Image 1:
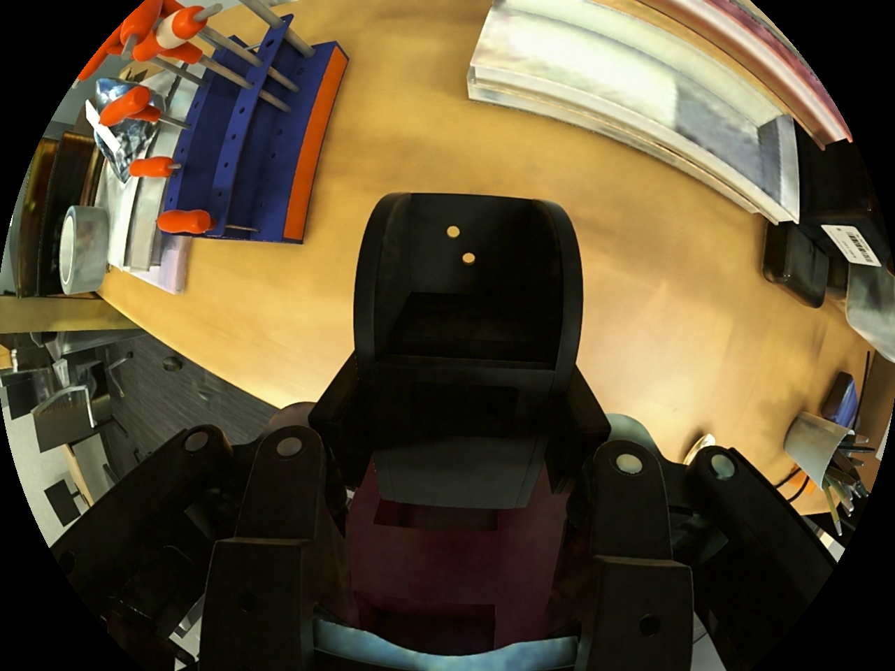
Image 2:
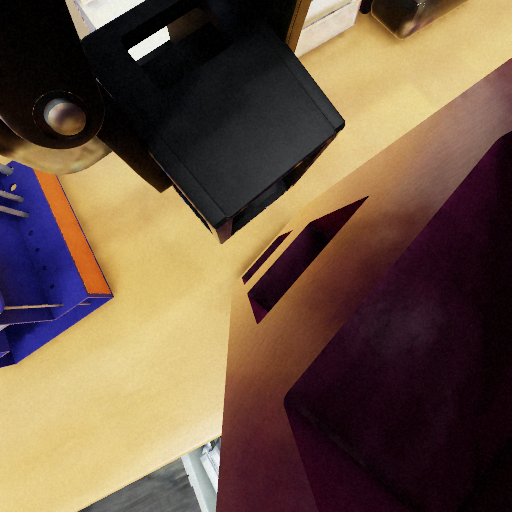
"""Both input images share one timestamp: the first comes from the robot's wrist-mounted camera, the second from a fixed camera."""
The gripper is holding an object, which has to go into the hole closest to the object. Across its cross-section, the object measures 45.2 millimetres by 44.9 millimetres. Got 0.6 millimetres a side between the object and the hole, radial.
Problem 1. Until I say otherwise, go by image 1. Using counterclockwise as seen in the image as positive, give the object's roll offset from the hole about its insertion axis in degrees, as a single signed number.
2
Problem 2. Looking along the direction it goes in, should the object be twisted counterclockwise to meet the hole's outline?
No.
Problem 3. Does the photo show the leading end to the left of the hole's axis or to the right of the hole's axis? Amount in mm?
8 mm right
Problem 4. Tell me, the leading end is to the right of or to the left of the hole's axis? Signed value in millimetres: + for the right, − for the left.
8
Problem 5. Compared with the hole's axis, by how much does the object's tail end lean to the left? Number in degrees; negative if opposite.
-8
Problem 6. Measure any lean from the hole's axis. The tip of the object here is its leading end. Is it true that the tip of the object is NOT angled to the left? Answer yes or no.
no
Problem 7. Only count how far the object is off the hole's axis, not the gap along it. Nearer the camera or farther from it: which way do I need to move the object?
Farther from it.
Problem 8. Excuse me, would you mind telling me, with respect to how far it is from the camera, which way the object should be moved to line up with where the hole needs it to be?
Farther from the camera
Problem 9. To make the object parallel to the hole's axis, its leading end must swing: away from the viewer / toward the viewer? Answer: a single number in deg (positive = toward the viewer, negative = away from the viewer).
2
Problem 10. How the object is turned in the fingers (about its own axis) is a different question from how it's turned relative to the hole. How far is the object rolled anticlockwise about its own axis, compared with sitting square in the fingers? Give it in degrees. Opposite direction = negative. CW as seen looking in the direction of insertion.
1
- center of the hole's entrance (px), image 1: [440, 480]
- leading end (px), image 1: [457, 453]
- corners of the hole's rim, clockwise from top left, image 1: [398, 439], [497, 439], [498, 530], [372, 523]
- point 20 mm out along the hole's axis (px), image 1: [433, 448]
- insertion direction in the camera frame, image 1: [0.11, 0.89, 0.45]
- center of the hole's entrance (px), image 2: [291, 257]
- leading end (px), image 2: [268, 200]
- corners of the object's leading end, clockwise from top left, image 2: [214, 230], [349, 122], [294, 185], [221, 245]
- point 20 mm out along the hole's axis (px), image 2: [251, 221]
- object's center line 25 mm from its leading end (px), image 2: [222, 143]
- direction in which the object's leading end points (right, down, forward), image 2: [0.64, 0.77, 0.06]
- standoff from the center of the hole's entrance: 21 mm
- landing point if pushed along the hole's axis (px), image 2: [309, 239]
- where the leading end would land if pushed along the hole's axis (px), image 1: [461, 486]
